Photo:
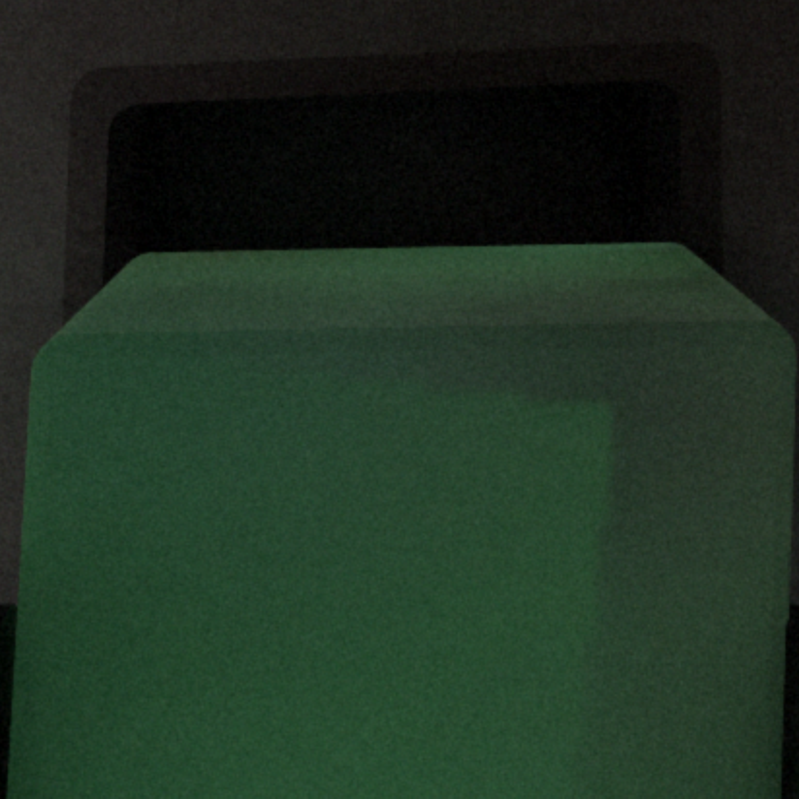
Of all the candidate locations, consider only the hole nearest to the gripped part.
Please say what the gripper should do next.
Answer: Swing the gripped part's back end 3° up in the image, pivoting on its leading end. Shift the gripped part 0.6 mm left and 13.7 mm up in the image. Then slide it straight in.

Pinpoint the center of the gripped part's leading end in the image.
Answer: (390, 516)

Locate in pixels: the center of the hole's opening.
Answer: (383, 368)

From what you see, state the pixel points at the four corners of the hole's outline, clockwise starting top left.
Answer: (73, 96), (679, 80), (688, 631), (96, 652)

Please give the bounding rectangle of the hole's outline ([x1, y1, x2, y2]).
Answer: [73, 80, 688, 652]

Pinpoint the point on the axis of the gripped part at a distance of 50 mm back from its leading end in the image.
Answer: (393, 697)

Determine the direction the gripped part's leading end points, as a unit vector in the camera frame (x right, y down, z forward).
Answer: [-0.02, -0.12, 0.99]

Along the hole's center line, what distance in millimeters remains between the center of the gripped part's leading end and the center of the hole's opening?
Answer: Can't tell exactly when looking along the axis: about 0 to 19 mm. A look from the side would settle it.

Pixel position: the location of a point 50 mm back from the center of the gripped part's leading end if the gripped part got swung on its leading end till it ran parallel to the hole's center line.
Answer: (399, 666)

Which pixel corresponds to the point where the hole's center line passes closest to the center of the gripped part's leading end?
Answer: (383, 372)
